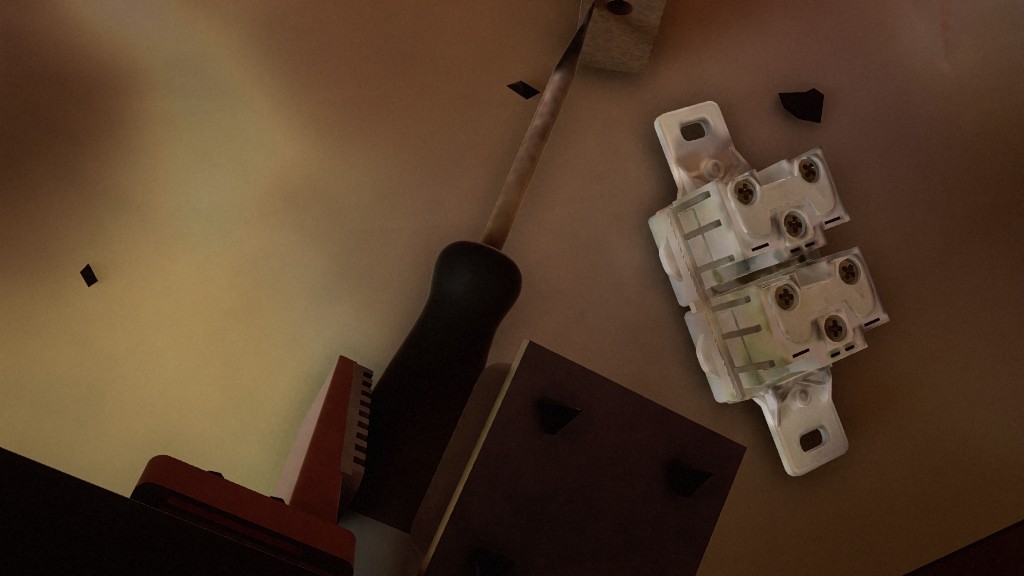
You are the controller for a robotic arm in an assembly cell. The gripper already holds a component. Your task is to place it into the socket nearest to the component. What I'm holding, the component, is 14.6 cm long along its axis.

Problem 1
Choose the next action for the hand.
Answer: Tilt the component's tail end 11 degrees right and 2 degrees away from the camera, pivoting on its leading end. Shift the component 6 mm right and 2 mm away from the camera. Then guide it straight in.
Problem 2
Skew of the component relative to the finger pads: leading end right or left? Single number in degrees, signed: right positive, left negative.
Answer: 0
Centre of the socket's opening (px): [619, 7]
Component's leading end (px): [594, 2]
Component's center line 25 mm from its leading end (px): [554, 97]
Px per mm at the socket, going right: 4.5
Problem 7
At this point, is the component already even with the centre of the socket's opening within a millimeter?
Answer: Yes
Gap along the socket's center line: 1 mm
